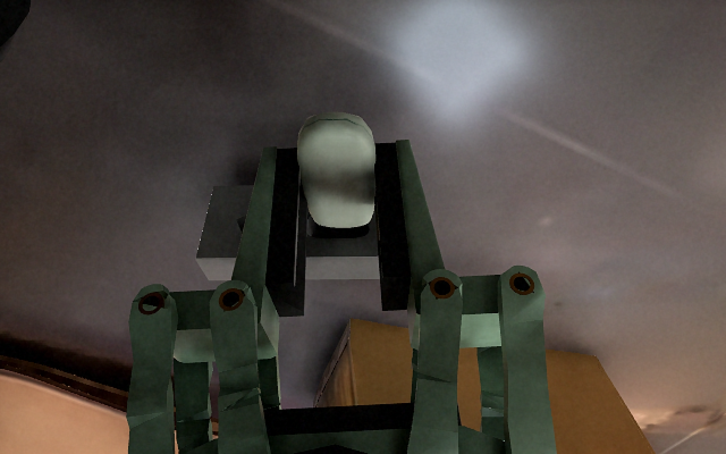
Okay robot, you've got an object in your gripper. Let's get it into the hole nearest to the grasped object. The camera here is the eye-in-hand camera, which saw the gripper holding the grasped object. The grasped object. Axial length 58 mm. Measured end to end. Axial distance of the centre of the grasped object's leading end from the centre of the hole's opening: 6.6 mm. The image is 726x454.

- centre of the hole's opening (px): [338, 224]
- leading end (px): [343, 223]
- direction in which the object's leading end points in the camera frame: [0.01, 0.51, 0.86]
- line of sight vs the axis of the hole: 35°
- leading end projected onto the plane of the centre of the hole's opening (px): [344, 232]
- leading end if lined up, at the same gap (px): [337, 215]
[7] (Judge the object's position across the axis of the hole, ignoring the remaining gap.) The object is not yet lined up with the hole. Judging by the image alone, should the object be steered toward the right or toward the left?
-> Toward the left
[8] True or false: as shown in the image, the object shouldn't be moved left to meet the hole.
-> False
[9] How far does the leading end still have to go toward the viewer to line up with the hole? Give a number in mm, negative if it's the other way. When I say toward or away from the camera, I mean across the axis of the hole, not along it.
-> -4.3
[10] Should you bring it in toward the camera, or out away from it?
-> Out away from it
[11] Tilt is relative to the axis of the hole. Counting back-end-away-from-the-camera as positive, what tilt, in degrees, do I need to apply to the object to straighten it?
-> 4 degrees
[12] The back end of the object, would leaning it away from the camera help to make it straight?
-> Yes
